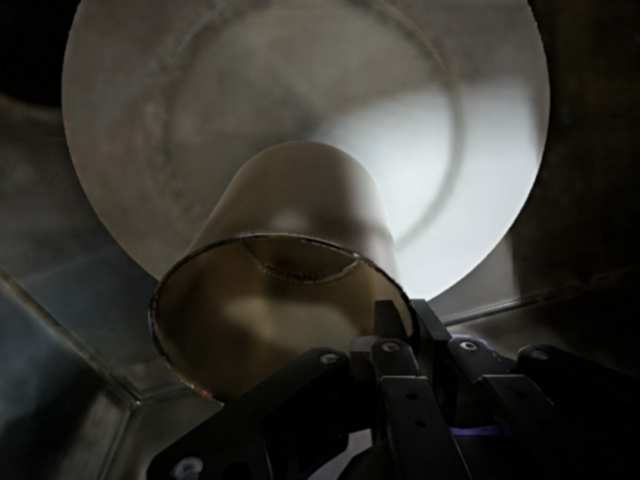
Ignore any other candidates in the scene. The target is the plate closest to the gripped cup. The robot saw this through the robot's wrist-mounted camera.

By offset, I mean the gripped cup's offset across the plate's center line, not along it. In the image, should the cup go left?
Yes
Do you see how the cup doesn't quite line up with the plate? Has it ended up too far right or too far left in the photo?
It's ended up too far right.
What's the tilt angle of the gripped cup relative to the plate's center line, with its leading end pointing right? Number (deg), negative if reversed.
1
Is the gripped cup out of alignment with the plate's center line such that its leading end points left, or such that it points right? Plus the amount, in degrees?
Right, 1 deg
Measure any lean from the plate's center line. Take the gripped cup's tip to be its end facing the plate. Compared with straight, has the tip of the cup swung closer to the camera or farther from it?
closer
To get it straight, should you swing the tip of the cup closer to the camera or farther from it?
farther
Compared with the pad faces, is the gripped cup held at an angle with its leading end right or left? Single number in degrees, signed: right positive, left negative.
1
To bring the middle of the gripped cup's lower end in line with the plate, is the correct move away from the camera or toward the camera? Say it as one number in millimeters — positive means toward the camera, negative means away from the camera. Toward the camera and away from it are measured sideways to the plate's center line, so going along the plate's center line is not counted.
21.3
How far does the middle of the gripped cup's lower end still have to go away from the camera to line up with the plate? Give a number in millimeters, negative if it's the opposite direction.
-21.3
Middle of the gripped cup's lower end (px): (306, 214)
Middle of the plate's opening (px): (303, 172)
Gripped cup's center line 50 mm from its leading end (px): (302, 282)
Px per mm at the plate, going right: 2.1
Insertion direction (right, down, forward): [-0.01, -0.57, 0.82]
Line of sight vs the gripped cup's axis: 34 deg
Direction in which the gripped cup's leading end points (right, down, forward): [0.00, -0.60, 0.80]
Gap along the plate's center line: 3.5 mm
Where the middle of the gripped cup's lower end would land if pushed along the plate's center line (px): (306, 211)
